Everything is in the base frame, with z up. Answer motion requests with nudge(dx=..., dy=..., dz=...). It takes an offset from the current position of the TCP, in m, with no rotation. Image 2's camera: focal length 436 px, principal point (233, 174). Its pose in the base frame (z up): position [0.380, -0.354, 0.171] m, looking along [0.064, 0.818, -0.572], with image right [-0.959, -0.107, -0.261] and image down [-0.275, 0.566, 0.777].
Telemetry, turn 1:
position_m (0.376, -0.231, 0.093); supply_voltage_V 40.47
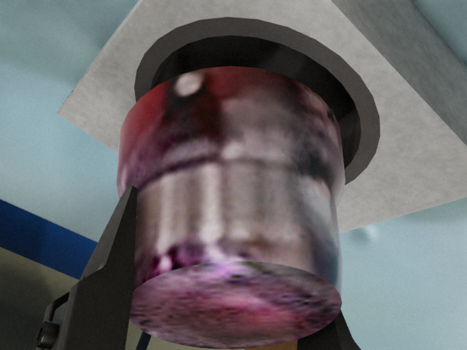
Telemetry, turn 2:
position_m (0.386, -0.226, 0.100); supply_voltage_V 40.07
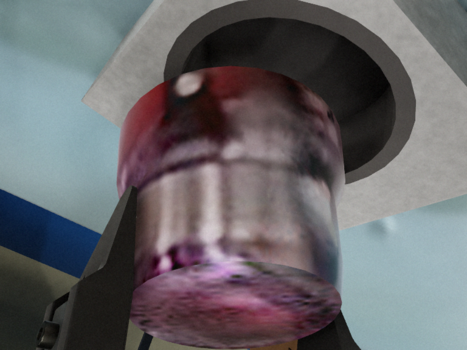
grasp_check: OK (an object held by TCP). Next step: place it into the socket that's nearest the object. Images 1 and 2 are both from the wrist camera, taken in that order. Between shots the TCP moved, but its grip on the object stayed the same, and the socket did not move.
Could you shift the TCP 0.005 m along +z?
nudge(dx=0.000, dy=0.000, dz=0.005)
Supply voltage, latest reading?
40.07 V
